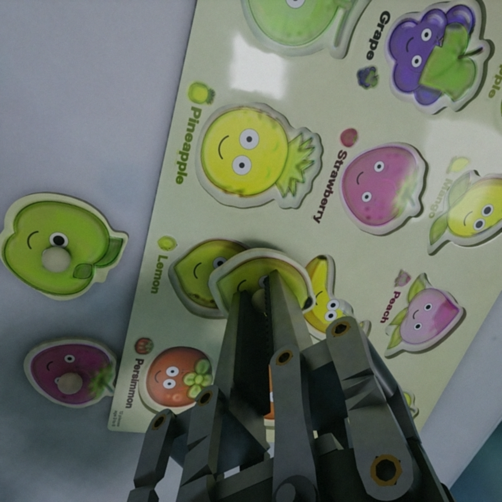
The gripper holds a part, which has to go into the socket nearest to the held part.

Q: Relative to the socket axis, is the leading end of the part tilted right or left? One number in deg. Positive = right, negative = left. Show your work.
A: Leading end at (263, 289)
10 mm back along its center line: (264, 301)
If it were straight, that would be at (266, 299)
The difference has a component of 2.7 px left
At about 2.01 px/mm, that's 2.7 / 2.01 = 1.3 mm
Its rear end leans asin(1.3 / 10) = 7° that way, so its leading end points right
Final answer: +7

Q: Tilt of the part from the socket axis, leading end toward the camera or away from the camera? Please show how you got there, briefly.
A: Leading end at (263, 289)
10 mm back along its center line: (264, 301)
If it were straight, that would be at (266, 299)
The difference has a component of 1.0 px away from the camera
At about 1.71 px/mm, that's 1.0 / 1.71 = 0.6 mm
Its rear end leans asin(0.6 / 10) = 3° that way, so its leading end points toward the camera
Final answer: Toward

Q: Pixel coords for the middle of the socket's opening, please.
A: (221, 280)

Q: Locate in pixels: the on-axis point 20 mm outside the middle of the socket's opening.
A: (225, 299)

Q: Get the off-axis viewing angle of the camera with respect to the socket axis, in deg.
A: 28

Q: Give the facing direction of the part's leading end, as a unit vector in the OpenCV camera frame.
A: [-0.04, -0.47, 0.88]

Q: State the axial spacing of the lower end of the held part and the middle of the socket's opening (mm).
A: 16.0

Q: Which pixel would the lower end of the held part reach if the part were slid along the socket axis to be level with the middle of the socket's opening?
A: (257, 276)
